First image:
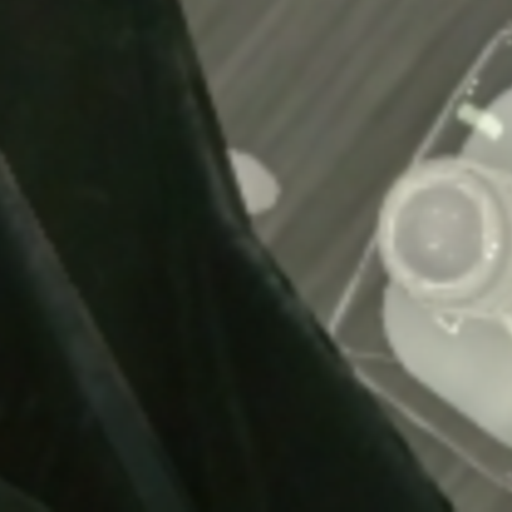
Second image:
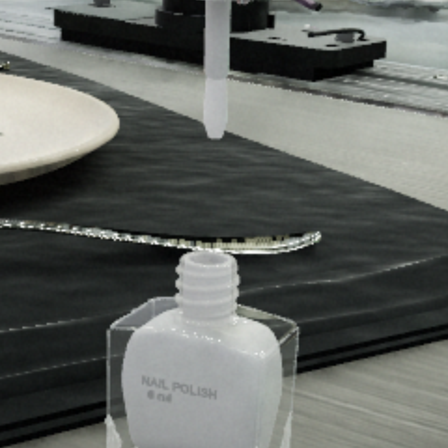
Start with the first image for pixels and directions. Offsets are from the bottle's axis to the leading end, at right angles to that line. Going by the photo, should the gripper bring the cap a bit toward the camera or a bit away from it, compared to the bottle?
A bit toward the camera, 2.1 mm.
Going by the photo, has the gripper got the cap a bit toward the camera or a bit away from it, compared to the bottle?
A bit away from the camera, 2.1 mm.
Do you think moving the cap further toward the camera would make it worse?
No
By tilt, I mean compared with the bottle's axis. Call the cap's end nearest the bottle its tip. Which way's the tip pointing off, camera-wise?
Toward the camera.
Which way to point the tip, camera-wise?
Away from the camera.
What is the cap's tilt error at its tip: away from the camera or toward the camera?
The tip is off by 8° toward the camera.
